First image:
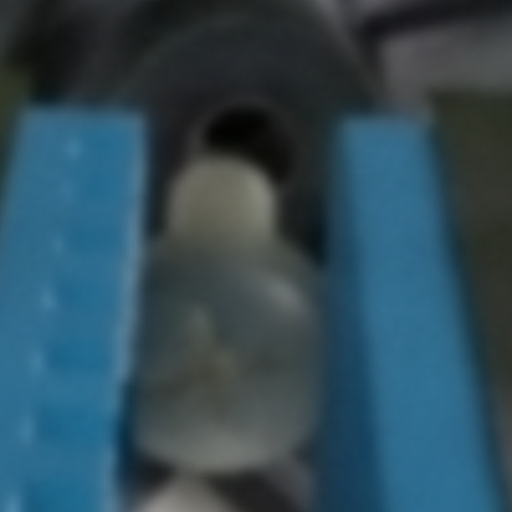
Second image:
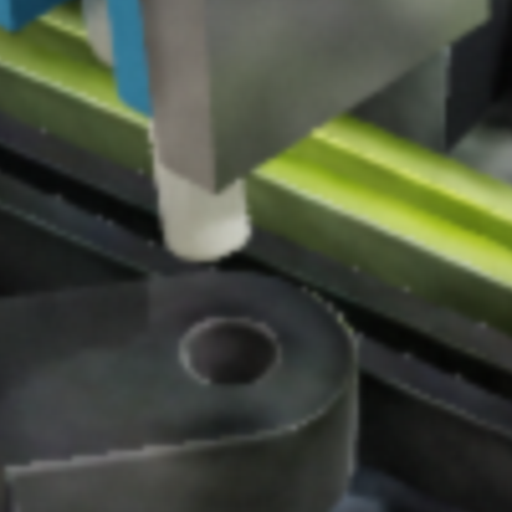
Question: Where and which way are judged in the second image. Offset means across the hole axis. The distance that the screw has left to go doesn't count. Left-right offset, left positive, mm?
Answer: 1 mm
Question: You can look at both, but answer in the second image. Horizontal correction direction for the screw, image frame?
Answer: right
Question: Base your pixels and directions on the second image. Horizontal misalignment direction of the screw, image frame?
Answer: left
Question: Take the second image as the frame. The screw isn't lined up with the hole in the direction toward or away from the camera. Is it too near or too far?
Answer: Too far
